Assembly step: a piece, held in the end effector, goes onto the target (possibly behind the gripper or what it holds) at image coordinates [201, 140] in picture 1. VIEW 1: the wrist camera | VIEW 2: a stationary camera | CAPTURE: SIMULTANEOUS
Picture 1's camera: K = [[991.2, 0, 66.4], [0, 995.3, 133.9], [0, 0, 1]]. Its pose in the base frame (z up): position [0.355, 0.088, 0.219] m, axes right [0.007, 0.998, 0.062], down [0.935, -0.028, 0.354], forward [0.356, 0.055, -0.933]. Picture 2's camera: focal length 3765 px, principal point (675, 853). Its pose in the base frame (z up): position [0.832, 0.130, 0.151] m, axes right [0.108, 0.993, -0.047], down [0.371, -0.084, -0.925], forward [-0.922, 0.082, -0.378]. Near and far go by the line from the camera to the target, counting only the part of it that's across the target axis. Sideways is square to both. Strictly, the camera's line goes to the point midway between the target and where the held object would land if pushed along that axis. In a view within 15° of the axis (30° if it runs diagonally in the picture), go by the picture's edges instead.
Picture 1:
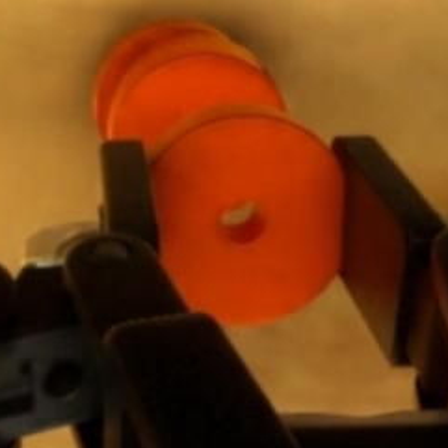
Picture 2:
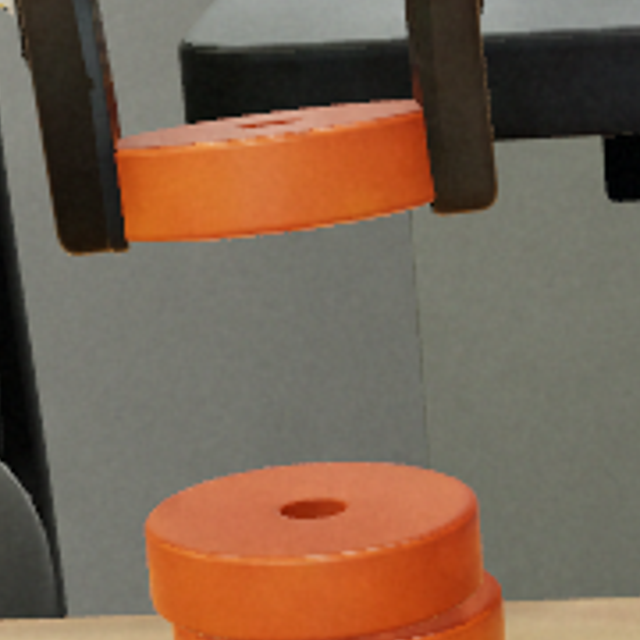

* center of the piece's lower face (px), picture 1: (234, 205)
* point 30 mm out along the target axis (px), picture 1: (233, 201)
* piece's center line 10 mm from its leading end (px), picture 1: (244, 223)
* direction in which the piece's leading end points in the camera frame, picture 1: [0.00, -0.24, 0.97]
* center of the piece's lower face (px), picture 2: (282, 218)
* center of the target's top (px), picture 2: (311, 507)
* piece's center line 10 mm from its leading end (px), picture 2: (268, 125)
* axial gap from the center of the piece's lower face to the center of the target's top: 32.2 mm
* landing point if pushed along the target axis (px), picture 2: (307, 506)
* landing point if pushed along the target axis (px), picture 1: (199, 138)
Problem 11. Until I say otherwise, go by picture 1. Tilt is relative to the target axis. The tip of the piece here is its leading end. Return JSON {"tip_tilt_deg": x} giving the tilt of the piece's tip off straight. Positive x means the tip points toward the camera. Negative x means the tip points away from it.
{"tip_tilt_deg": -8}
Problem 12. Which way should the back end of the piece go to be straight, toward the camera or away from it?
Away from the camera, by 8°.
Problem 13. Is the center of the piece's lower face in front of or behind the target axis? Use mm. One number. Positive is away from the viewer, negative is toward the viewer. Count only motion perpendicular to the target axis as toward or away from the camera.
-0.5
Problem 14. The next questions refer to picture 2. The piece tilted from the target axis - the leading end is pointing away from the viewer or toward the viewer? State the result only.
toward
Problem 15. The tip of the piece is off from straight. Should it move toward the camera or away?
away
